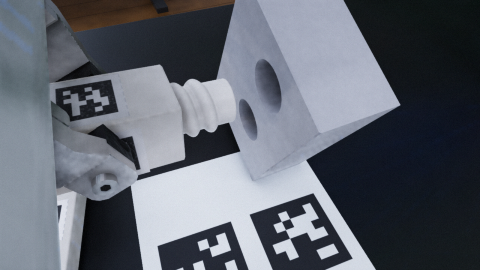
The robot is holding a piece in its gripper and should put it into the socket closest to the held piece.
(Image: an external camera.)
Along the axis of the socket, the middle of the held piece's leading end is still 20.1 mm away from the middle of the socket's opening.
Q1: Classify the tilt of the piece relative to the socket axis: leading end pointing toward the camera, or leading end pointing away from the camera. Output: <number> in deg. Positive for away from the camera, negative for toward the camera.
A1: 3
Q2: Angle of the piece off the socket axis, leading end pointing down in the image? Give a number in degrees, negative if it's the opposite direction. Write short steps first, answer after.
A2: Leading end at [228, 100]
50 mm back along its center line: [113, 126]
If it were straight, that would be at [115, 132]
The difference has a component of 7.0 px up in the image
At about 2.49 px/mm, that's 7.0 / 2.49 = 2.8 mm
Its back end leans asin(2.8 / 50) = 3° that way, so its leading end points down in the image
Final answer: 3
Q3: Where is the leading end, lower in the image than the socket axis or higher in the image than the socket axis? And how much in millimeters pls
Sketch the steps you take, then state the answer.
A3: Leading end at [228, 100], socket at [267, 87]
Gap along the axis ≈ 20.1 mm
Pushed straight in, it lands at [267, 88]
Its miss has a component of 1.4 px down in the image
Scale that way ≈ 2.13 px/mm
Offset = 1.4 / 2.13 = 0.7 mm
Final answer: Lower, 0.7 mm
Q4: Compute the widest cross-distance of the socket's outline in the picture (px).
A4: 57 px
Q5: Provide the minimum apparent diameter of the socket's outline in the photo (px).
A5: 23 px
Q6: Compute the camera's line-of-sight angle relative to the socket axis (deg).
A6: 66°
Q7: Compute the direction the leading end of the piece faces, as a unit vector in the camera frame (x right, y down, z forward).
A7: [0.91, -0.25, 0.33]
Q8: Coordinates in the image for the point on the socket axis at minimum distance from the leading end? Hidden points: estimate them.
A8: [227, 98]
